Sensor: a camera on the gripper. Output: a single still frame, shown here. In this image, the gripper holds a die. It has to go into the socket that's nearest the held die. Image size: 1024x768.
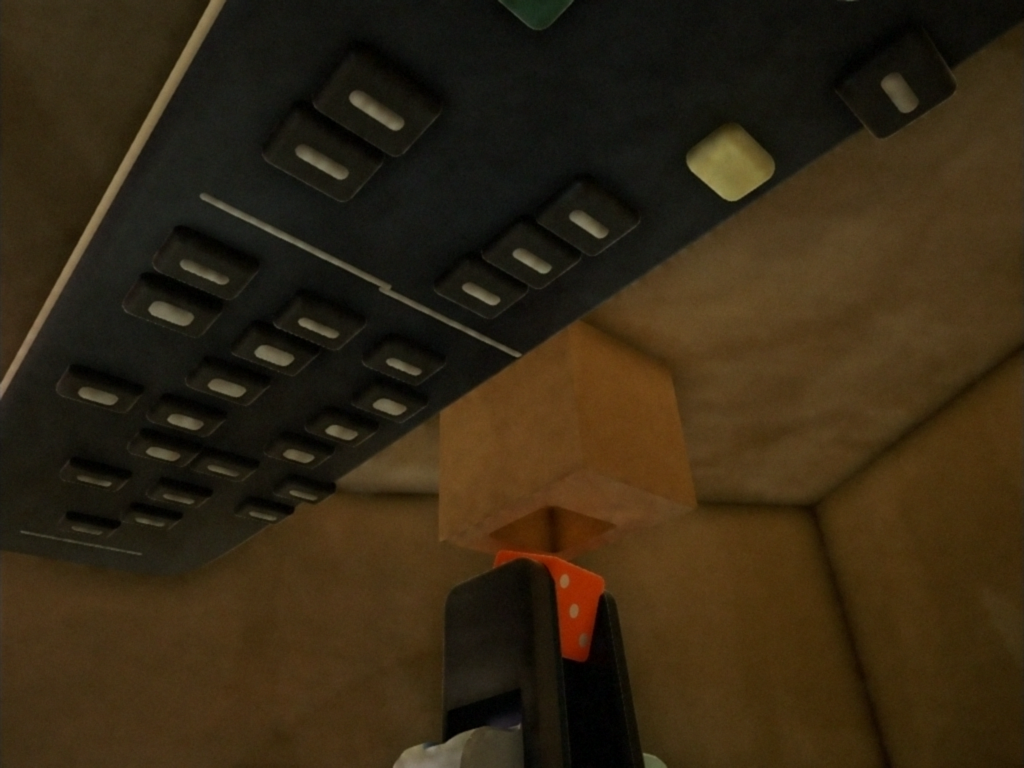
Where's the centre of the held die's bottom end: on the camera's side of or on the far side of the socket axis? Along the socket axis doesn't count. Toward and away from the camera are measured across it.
far side

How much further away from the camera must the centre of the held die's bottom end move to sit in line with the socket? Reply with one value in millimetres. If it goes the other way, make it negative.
-5.2

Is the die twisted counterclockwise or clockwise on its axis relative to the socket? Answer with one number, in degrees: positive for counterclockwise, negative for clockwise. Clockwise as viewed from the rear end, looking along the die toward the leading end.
-7

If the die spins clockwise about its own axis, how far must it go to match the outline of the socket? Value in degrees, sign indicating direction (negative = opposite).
-7

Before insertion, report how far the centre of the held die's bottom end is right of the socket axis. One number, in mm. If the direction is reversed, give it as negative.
-0.5

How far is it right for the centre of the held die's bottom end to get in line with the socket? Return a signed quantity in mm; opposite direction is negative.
+0.5

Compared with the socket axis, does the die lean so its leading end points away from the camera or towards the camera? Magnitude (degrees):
11° towards

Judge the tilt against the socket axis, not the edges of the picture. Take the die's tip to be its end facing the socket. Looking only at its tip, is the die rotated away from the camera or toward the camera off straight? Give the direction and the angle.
Toward the camera, 11°

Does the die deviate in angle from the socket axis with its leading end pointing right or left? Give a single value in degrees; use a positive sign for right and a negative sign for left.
+18

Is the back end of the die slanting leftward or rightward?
It slants leftward.
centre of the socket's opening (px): (552, 531)
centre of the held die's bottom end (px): (551, 562)
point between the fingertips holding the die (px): (529, 590)
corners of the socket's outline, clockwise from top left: (483, 536), (549, 503), (621, 525), (554, 554)
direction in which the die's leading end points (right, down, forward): [0.25, -0.90, 0.35]
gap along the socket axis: 4.1 mm
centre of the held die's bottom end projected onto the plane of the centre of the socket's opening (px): (550, 541)
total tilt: 21°
